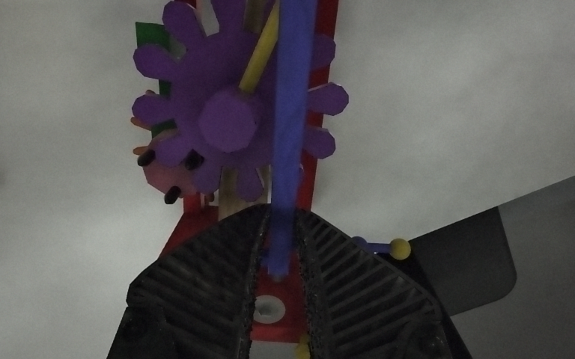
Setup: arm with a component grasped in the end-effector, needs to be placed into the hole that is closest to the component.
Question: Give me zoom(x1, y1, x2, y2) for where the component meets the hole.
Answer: zoom(210, 200, 340, 330)
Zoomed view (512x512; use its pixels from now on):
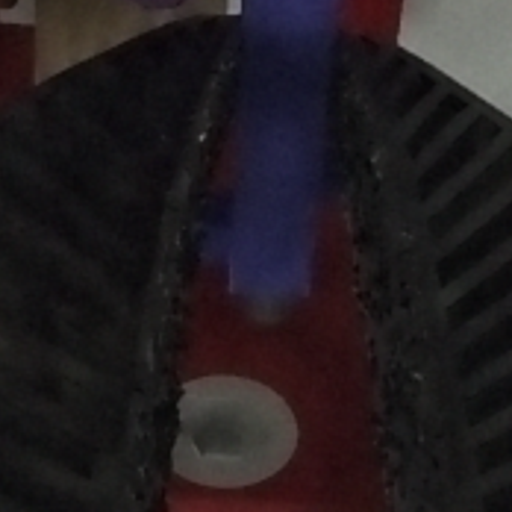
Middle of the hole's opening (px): [224, 430]
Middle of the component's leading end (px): [266, 310]
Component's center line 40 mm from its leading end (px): [287, 33]
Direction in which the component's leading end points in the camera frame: [-0.06, 0.78, 0.62]
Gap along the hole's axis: 9 mm
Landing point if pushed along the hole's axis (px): [260, 378]
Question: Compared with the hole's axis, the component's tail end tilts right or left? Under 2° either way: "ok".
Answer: ok
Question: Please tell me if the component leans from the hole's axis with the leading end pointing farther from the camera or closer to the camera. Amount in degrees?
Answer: Farther, 14°
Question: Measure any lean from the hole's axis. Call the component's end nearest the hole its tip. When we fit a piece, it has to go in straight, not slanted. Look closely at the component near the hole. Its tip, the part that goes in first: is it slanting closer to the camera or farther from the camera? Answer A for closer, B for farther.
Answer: B
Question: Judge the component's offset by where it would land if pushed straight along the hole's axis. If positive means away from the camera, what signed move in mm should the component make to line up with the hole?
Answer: -8 mm
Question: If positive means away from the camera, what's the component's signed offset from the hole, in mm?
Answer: +8 mm
